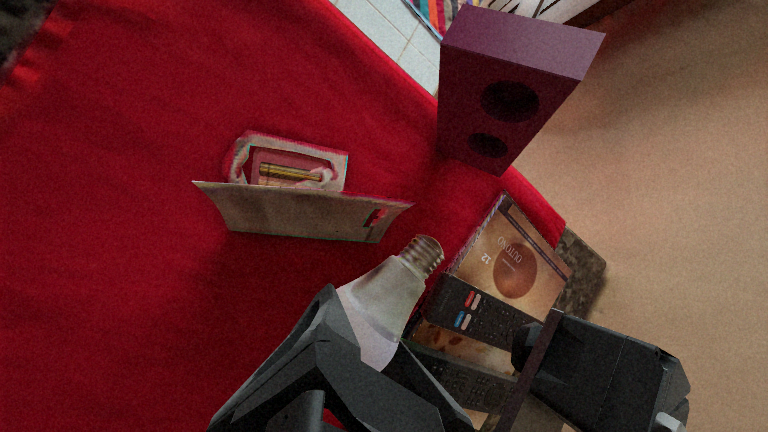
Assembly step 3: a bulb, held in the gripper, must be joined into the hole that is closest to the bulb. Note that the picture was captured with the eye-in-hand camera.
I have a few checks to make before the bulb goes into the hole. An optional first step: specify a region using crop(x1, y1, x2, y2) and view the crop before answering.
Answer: crop(270, 50, 610, 390)
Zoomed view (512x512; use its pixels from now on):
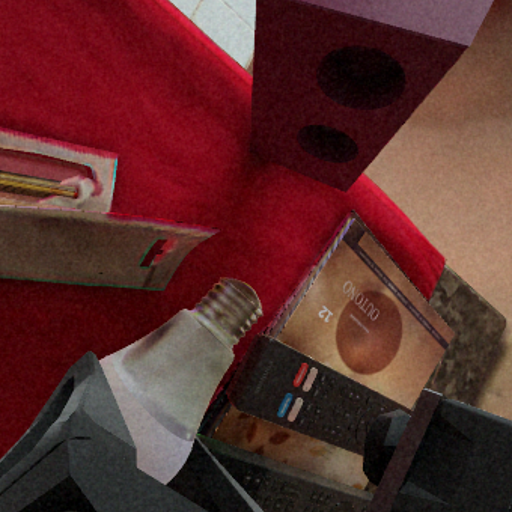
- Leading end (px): (249, 287)
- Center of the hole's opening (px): (326, 144)
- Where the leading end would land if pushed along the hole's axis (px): (325, 145)
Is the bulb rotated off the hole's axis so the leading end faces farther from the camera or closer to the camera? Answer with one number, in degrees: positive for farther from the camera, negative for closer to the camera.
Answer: 5
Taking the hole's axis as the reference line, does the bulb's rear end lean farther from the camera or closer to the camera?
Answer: Closer
